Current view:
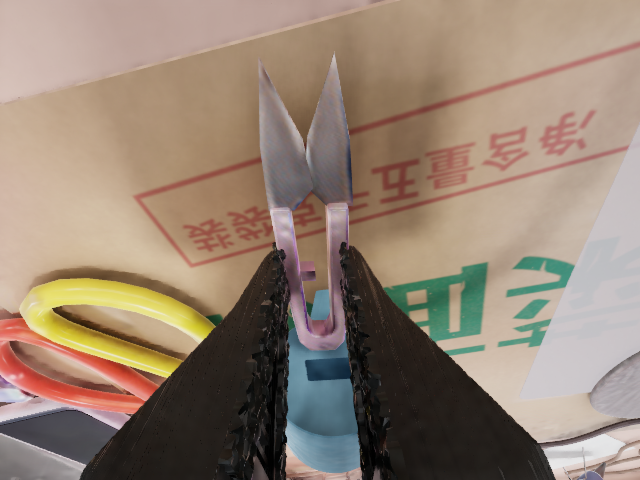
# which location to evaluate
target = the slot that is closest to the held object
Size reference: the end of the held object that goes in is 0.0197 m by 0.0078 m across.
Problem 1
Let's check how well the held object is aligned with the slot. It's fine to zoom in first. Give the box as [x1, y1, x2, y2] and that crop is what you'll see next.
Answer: [210, 190, 480, 460]
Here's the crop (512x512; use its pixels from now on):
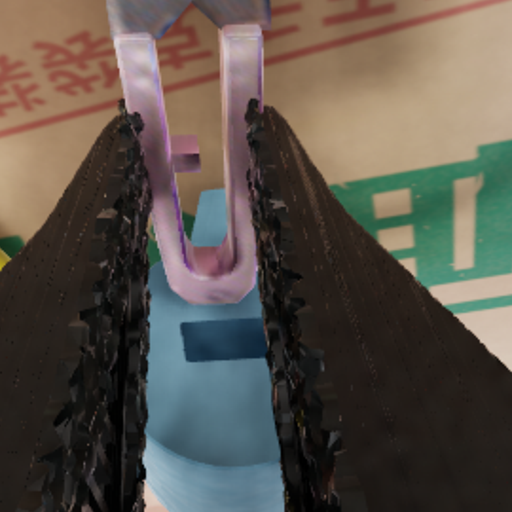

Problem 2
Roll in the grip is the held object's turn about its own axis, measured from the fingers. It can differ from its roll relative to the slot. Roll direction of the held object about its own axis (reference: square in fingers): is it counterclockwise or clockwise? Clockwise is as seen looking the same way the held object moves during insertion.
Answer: clockwise

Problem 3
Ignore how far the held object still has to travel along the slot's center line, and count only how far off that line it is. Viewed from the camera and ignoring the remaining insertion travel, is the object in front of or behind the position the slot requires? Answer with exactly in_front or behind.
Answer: behind

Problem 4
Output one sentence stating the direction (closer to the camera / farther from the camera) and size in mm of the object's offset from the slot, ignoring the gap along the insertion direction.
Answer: The object is 11 mm farther from the camera.

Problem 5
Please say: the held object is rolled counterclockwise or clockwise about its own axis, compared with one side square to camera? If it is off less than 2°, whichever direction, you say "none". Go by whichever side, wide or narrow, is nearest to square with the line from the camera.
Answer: clockwise

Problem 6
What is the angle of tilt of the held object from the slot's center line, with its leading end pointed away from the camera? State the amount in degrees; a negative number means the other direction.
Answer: -1.1

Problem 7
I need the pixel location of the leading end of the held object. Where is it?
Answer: [212, 289]

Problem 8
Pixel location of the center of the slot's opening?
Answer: [231, 339]

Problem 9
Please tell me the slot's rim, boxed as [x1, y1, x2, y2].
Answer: [179, 316, 285, 362]

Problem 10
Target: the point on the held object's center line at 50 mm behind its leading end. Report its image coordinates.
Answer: [196, 120]

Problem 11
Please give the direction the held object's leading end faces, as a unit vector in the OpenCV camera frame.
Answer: [0.06, 0.73, 0.68]

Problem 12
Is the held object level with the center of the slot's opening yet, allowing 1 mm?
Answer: yes

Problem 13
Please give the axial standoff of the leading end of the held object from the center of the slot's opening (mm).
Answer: 0 mm

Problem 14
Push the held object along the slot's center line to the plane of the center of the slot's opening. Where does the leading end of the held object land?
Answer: [212, 290]

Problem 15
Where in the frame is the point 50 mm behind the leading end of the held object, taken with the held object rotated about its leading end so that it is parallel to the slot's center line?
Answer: [200, 124]
